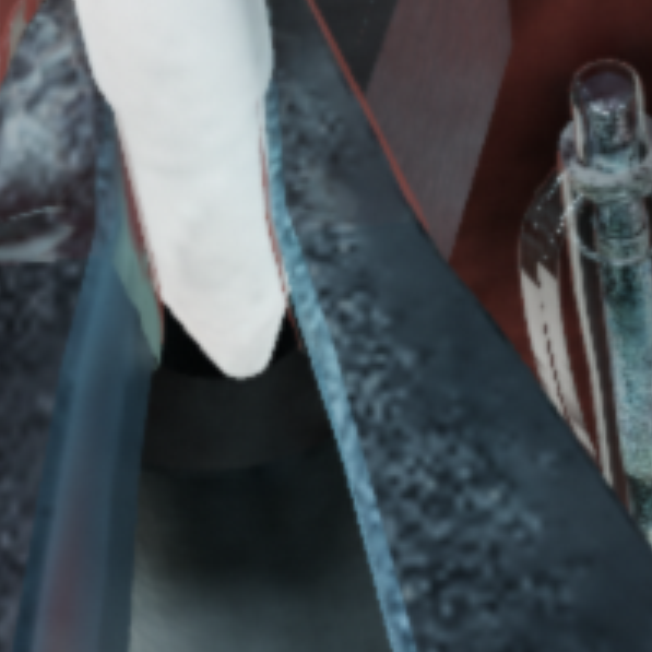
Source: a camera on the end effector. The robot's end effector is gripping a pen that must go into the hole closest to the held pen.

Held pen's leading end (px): (242, 353)
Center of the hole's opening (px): (222, 295)
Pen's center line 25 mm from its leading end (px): (189, 95)
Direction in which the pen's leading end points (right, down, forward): [0.16, 0.70, 0.70]
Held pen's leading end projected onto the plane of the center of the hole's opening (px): (247, 376)
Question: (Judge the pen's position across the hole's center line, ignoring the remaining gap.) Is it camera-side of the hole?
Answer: Yes.
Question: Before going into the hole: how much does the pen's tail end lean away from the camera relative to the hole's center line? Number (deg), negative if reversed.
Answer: -0.6
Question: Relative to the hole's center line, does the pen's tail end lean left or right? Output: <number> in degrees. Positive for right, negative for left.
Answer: 0.4
